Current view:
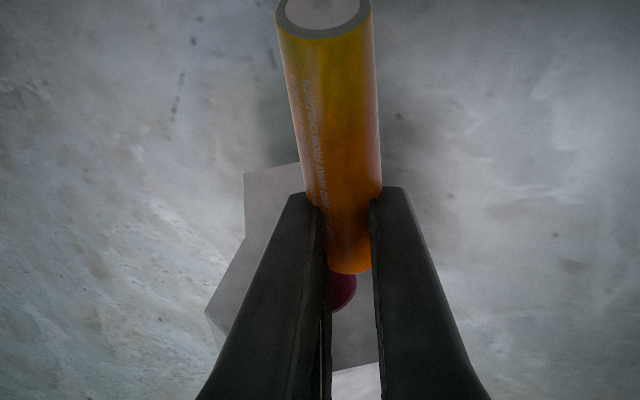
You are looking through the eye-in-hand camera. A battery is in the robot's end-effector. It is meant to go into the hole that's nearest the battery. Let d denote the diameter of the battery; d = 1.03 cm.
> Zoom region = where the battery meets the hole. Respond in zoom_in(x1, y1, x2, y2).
zoom_in(180, 10, 570, 400)
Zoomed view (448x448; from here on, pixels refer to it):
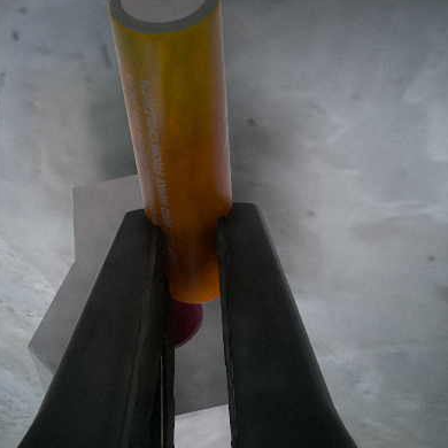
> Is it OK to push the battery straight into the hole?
Not yet. Swing the battery's rear end 5 degrees away from the camera, pivoting on its leading end. Move the battery 5.9 mm left and 4.1 mm away from the camera. Then slide it straight in.
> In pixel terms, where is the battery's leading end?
[197, 277]
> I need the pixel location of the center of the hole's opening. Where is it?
[159, 316]
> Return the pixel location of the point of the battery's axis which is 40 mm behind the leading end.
[167, 32]
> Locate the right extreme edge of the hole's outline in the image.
[199, 309]
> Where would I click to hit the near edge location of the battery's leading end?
[202, 309]
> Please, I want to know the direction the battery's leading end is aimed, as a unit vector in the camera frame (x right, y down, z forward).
[0.10, 0.63, 0.77]
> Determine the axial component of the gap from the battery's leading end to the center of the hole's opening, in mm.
12.0 mm
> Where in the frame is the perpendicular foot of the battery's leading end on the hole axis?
[149, 261]
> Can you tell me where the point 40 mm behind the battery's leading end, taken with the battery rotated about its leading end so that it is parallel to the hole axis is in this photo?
[163, 12]
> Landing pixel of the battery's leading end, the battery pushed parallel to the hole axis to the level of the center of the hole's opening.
[203, 332]
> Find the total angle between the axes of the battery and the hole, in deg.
5 degrees
